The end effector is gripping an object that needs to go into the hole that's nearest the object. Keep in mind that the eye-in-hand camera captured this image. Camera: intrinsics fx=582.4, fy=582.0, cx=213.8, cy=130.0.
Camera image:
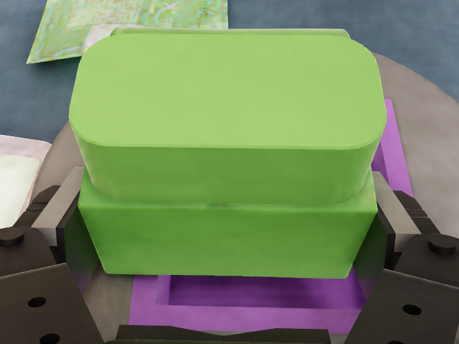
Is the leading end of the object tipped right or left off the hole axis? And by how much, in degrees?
0°
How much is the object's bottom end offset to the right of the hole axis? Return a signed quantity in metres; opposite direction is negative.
-0.016
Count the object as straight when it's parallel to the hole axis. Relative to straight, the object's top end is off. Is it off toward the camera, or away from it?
toward
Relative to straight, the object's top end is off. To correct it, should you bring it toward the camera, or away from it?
away
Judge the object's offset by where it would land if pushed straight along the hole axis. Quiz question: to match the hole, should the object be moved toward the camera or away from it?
Toward it
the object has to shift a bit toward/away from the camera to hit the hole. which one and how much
toward, 4 mm
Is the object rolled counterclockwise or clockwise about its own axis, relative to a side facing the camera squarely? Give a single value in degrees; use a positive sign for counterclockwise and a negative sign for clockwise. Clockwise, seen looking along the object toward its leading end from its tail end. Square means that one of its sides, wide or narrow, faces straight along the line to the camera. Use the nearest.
-1
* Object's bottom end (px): [227, 173]
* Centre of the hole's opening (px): [278, 198]
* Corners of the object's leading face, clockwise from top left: [131, 88], [326, 91], [347, 279], [105, 274]
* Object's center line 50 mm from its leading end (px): [227, 57]
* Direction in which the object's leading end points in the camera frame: [0.02, 0.58, 0.81]
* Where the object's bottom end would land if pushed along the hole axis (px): [227, 182]
